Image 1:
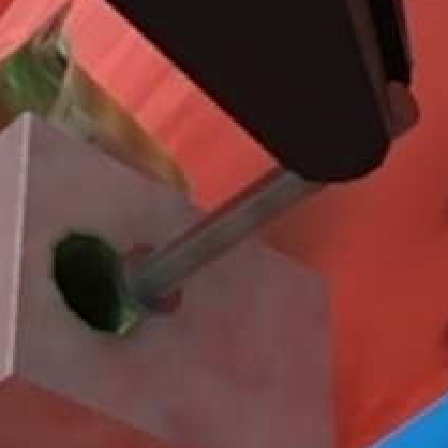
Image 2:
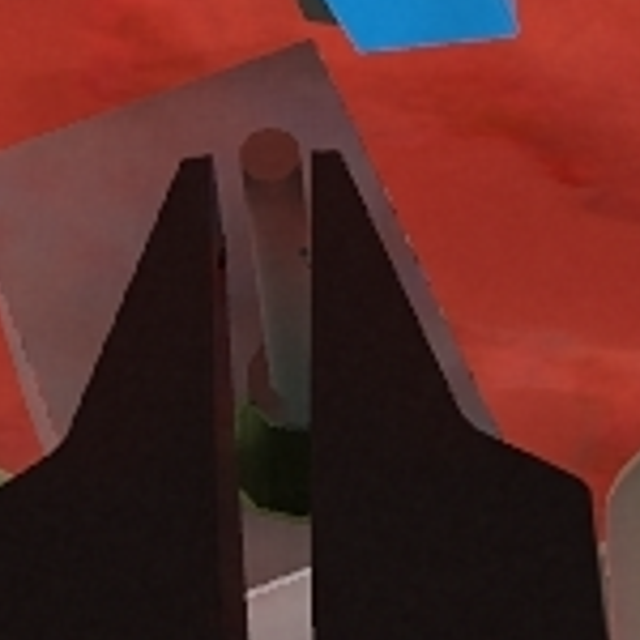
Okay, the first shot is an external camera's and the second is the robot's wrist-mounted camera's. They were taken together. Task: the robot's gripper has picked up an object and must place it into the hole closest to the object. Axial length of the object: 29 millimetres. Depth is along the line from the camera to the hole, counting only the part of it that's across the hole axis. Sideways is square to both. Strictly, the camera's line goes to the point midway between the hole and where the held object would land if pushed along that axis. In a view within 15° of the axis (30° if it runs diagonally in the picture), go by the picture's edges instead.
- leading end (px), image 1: (134, 292)
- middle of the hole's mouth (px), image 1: (96, 282)
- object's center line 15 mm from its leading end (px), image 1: (261, 203)
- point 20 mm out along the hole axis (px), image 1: (270, 160)
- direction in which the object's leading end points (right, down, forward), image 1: [-0.60, 0.30, 0.75]
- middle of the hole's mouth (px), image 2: (297, 448)
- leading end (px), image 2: (299, 395)
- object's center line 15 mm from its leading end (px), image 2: (285, 276)
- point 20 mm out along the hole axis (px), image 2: (271, 285)
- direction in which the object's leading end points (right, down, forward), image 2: [0.08, 0.59, 0.81]
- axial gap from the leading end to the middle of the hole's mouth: 2.4 mm
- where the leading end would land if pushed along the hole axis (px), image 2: (302, 413)
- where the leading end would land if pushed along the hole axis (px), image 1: (115, 304)

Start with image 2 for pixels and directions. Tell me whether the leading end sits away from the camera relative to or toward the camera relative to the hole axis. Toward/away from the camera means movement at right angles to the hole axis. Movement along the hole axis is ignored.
away

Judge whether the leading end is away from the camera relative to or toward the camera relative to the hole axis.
away

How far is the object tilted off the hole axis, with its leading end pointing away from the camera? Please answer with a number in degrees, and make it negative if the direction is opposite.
1

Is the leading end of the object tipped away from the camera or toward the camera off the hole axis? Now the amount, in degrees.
1 degree away

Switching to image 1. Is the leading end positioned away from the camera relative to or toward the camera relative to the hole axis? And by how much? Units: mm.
0.6 mm away

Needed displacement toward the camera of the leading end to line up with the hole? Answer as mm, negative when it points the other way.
0.6
